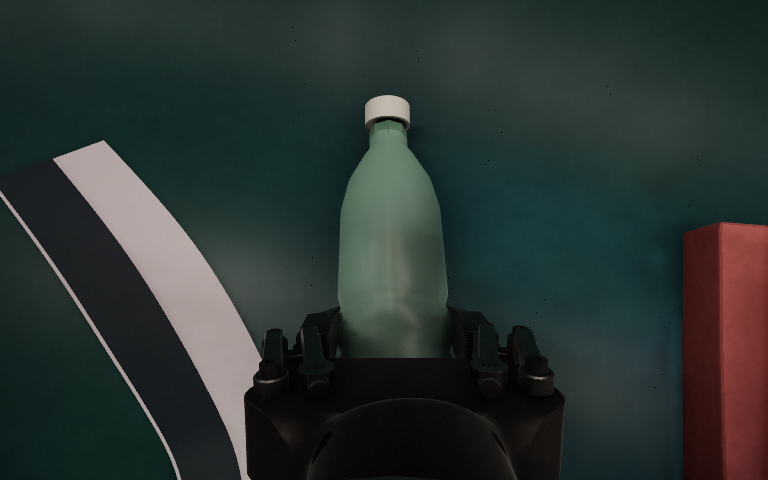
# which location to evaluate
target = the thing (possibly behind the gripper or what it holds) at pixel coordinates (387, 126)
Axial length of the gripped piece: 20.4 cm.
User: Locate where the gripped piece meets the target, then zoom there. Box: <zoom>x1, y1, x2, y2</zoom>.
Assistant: <zoom>320, 80, 480, 240</zoom>
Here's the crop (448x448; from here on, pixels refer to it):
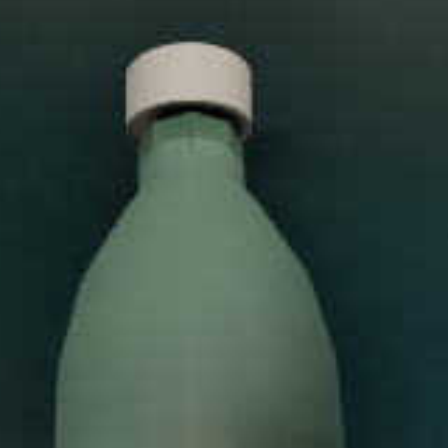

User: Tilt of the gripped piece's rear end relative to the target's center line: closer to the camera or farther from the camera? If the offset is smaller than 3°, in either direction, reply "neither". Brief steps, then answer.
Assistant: If it were straight, the gripped piece would be seen about 65° from end-on
It's seen about 48° from end-on
Its rear end leans 65 - 48 = 17° closer to the camera, so its leading end points farther from the camera
=> closer
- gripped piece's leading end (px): (190, 148)
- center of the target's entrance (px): (189, 129)
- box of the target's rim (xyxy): [135, 104, 243, 153]
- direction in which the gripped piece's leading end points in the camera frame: [-0.02, -0.89, 0.46]
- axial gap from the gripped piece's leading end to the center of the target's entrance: 4.7 mm
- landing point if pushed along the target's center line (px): (190, 130)
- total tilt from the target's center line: 17°
